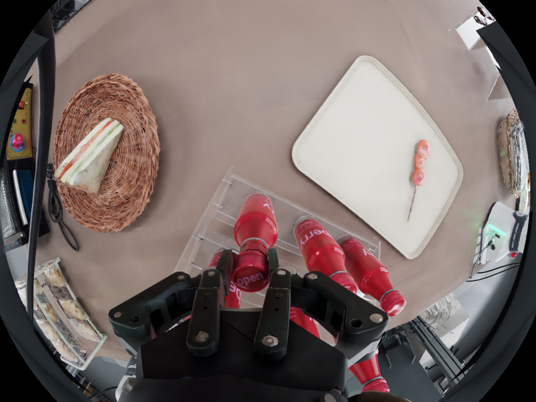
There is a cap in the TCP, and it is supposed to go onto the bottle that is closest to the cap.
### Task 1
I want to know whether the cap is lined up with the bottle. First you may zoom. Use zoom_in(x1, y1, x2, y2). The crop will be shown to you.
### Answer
zoom_in(200, 220, 300, 320)
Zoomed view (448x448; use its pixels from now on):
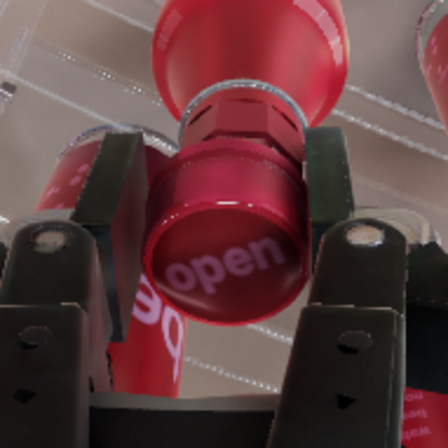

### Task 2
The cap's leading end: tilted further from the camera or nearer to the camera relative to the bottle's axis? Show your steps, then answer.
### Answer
If it were straight, the cap would be seen about 31° from end-on
It's seen about 35° from end-on
Its back end leans 35 - 31 = 4° further from the camera, so its leading end points nearer to the camera
Final answer: Nearer

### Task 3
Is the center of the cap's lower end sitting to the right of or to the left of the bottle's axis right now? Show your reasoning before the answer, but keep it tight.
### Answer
Leading end at x=229, y=207, bottle at x=239, y=185
Gap along the axis ≈ 3.3 mm
Pushed straight on, it lands at x=230, y=198
Its miss has a component of 8.4 px to the left
Scale that way ≈ 5.55 px/mm
Offset = 8.4 / 5.55 = 1.5 mm
Final answer: Left

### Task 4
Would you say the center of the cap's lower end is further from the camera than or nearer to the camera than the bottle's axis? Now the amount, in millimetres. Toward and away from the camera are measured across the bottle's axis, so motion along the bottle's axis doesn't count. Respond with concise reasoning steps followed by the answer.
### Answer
Leading end at x=229, y=207, bottle at x=239, y=185
Gap along the axis ≈ 3.3 mm
Pushed straight on, it lands at x=230, y=198
Its miss has a component of 13.6 px further from the camera
Scale that way ≈ 4.72 px/mm
Offset = 13.6 / 4.72 = 2.9 mm
Final answer: 2.9 mm further

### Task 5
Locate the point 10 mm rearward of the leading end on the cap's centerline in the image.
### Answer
x=227, y=241

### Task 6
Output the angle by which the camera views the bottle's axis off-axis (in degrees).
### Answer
30

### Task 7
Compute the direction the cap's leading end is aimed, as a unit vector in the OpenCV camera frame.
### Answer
[-0.04, -0.28, 0.96]

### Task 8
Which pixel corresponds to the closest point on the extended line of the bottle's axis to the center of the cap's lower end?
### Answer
x=238, y=195
